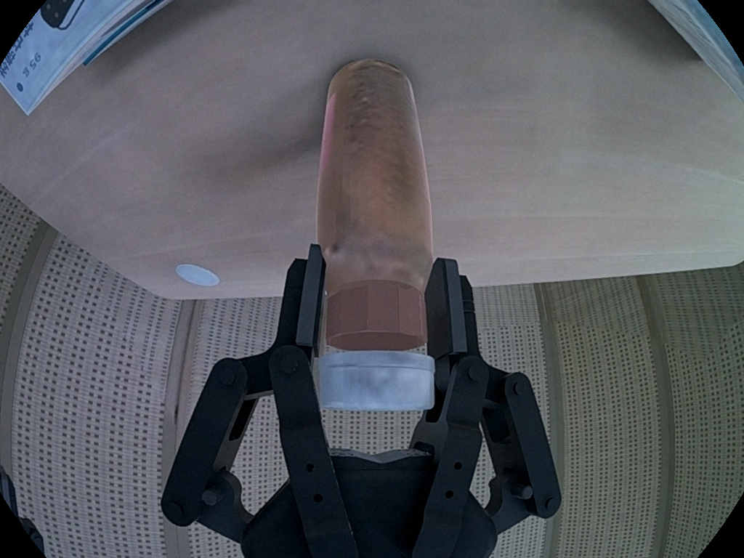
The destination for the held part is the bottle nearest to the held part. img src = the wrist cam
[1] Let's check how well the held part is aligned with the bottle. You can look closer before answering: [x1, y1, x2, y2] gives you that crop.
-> [240, 290, 440, 490]
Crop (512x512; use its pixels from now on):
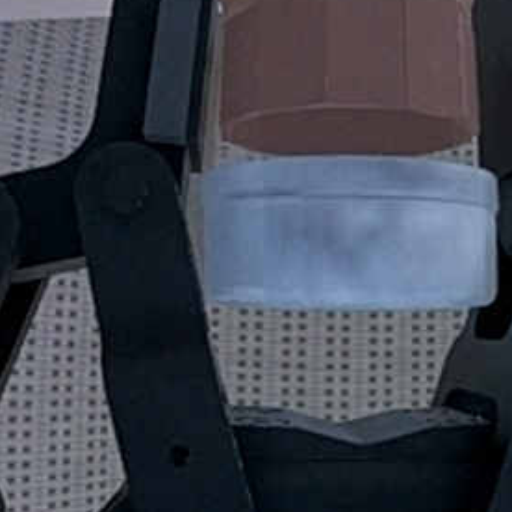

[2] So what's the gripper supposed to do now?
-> Move the held part 5.7 mm nearer to the camera. Then slide it straight on.

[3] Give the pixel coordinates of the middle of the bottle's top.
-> (347, 139)

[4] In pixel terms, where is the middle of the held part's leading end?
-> (349, 184)

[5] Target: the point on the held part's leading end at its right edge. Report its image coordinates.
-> (494, 182)

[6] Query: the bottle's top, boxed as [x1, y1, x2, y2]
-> [217, 105, 477, 163]

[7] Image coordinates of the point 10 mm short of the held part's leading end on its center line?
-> (348, 255)

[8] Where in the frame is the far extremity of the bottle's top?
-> (347, 163)

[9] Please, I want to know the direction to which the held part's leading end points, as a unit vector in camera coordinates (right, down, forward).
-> [0.01, -0.90, 0.43]

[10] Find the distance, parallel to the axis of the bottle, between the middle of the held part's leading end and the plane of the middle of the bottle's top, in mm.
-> 5.2 mm

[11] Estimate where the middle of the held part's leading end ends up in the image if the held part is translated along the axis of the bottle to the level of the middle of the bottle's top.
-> (349, 147)

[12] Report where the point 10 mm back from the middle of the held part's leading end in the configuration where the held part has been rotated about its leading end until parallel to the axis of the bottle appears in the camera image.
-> (348, 255)

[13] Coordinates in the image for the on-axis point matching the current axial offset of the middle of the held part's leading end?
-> (347, 177)
